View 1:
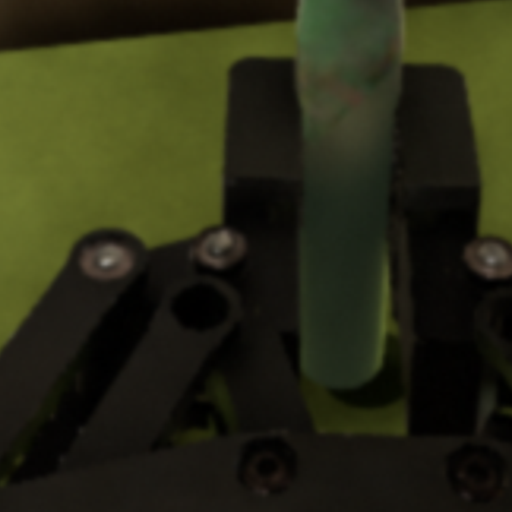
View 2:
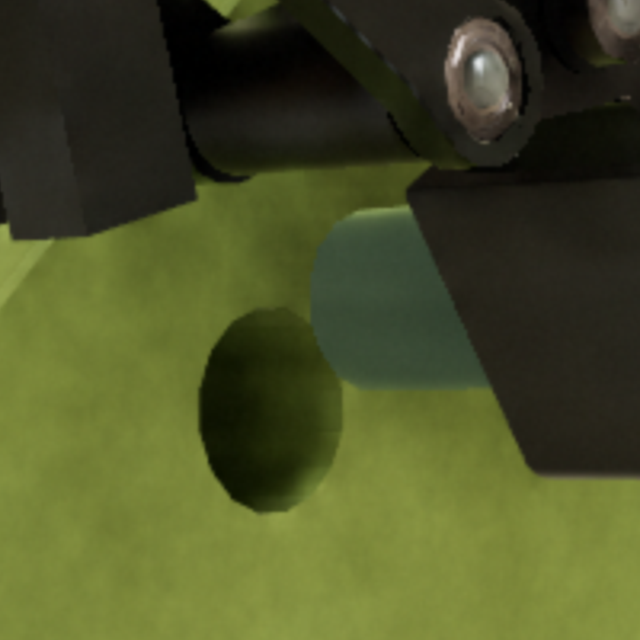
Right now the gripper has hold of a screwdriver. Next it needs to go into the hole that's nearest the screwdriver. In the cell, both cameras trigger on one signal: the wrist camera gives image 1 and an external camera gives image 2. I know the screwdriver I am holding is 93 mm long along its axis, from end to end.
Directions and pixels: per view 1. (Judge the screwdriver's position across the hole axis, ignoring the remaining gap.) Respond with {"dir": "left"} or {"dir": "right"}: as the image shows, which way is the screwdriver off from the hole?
{"dir": "left"}
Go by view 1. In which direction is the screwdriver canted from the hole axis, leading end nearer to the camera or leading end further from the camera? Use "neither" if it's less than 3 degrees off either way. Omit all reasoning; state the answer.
neither
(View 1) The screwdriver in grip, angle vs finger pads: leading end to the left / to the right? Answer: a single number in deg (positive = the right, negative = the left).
1
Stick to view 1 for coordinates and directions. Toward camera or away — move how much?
5 mm away from the camera.
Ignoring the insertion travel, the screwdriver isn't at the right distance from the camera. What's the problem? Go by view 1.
It's too close to the camera.
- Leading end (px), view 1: [338, 358]
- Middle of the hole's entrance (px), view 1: [365, 366]
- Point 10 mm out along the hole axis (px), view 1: [368, 301]
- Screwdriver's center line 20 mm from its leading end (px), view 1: [343, 220]
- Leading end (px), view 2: [357, 300]
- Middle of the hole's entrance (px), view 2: [272, 410]
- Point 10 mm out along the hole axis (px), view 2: [404, 408]
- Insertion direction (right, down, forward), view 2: [-0.76, 0.07, 0.64]
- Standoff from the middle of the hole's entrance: 6 mm
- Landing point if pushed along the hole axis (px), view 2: [274, 304]
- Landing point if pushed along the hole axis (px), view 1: [337, 400]
